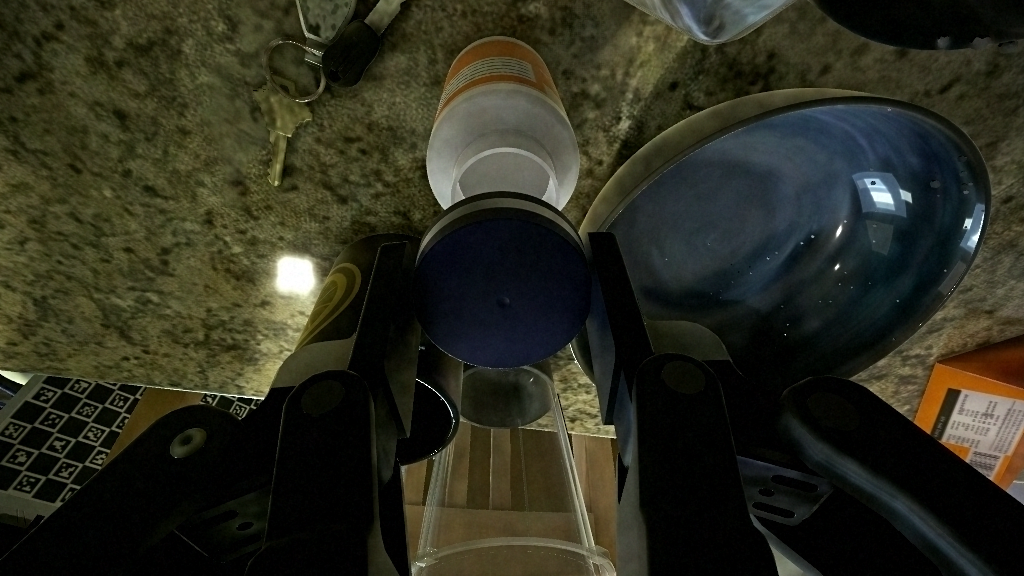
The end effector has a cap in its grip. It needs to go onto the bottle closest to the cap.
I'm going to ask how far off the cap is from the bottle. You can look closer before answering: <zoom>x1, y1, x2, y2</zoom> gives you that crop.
<zoom>370, 80, 680, 390</zoom>
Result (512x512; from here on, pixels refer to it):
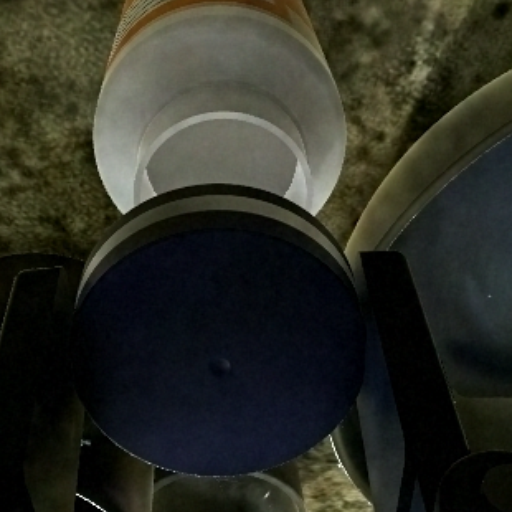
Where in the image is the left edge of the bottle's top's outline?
[132, 203]
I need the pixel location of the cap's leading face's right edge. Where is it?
[356, 308]
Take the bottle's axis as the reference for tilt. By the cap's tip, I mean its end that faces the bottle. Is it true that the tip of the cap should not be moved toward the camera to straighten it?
No
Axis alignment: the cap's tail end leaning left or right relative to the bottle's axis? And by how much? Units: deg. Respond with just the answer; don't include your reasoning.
0°
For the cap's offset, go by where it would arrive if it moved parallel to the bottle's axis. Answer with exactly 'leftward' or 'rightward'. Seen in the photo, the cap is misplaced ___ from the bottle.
leftward
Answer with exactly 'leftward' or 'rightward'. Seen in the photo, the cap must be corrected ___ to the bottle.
rightward
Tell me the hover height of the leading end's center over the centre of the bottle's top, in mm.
31.0
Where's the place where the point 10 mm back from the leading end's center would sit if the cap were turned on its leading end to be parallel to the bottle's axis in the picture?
[219, 359]
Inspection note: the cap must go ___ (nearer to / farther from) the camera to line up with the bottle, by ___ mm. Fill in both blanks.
Nearer to, 2.0 mm
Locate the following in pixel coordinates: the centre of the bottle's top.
[223, 199]
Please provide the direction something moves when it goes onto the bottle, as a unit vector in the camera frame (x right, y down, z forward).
[-0.04, -0.63, 0.77]
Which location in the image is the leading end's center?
[217, 314]
